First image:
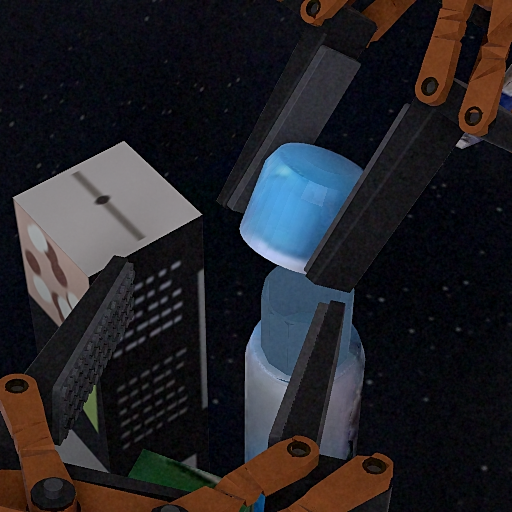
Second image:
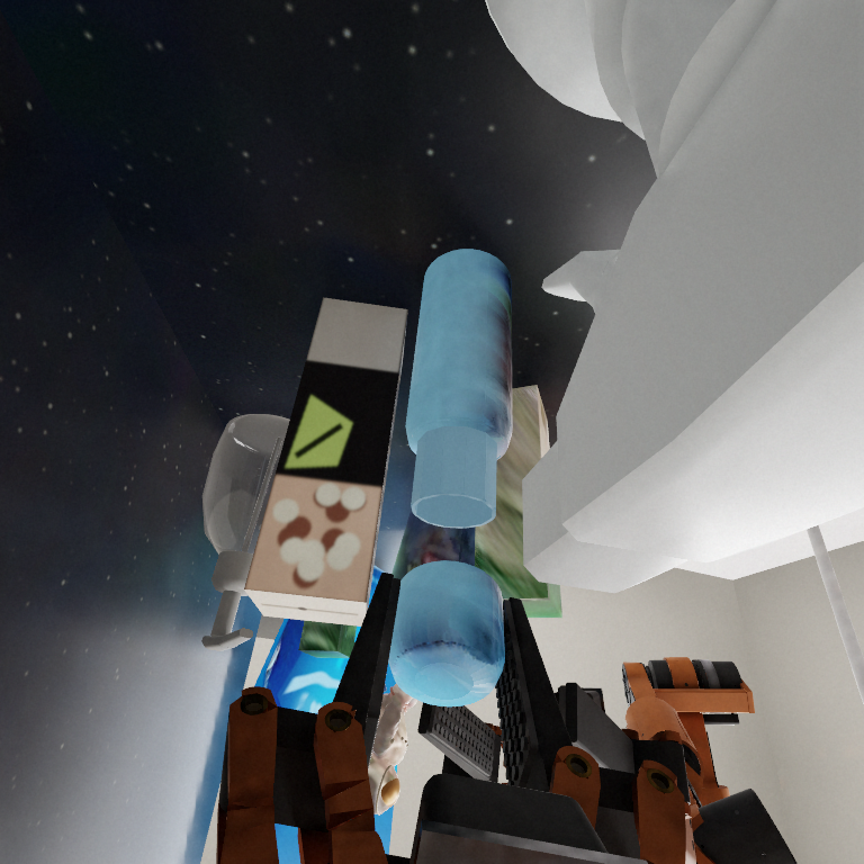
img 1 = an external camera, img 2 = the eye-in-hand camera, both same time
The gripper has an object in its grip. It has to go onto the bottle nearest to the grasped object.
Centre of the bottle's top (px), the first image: [308, 291]
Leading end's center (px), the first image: [293, 245]
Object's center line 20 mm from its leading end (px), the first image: [314, 193]
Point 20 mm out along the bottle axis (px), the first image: [310, 253]
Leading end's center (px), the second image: [449, 599]
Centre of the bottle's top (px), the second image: [453, 512]
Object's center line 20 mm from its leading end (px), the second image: [446, 647]
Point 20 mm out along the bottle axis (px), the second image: [450, 563]
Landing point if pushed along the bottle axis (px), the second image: [453, 521]
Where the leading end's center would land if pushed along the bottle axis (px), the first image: [291, 305]

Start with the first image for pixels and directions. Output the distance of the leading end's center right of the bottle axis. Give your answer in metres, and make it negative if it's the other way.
-0.0055

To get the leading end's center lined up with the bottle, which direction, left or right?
Right

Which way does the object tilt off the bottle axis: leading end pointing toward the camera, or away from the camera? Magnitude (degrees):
22° toward

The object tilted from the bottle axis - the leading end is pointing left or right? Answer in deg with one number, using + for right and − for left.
-18

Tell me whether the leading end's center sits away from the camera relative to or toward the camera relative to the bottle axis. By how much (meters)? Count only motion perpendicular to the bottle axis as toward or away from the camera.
0.0067 m toward

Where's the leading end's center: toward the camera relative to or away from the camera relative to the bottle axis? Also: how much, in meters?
0.0067 m toward

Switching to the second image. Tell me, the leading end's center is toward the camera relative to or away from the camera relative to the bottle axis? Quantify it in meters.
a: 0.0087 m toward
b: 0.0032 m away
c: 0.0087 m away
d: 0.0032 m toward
c

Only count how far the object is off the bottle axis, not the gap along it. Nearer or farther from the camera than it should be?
farther

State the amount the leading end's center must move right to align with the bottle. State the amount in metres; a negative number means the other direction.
-0.0002
